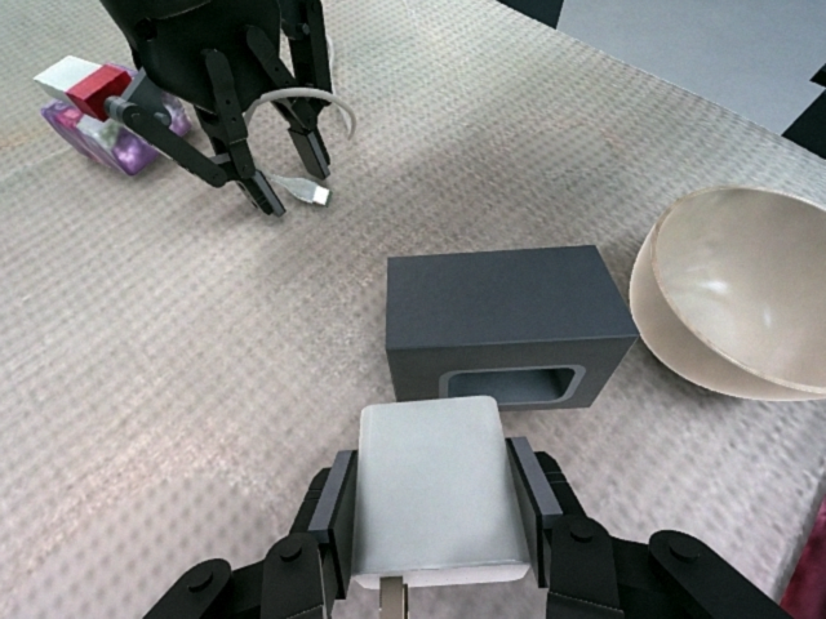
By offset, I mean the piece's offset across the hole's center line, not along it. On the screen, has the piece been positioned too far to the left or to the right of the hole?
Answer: It has been positioned too far to the left.
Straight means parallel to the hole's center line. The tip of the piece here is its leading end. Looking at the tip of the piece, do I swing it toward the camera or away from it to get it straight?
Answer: Toward
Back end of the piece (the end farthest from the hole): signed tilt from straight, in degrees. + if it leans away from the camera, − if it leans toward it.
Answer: -4°
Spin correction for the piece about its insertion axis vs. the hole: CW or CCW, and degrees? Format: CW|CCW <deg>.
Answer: CW 2
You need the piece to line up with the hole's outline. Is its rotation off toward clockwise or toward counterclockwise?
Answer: It's off toward counterclockwise.
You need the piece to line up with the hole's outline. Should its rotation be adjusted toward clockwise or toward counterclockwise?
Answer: It should be adjusted toward clockwise.
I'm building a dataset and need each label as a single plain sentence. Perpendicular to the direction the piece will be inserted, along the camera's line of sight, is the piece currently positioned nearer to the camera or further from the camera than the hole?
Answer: It is positioned nearer to the camera.
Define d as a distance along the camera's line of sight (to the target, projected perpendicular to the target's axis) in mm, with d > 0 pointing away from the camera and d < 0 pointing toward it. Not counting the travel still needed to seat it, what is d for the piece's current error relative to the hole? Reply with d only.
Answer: -12.2
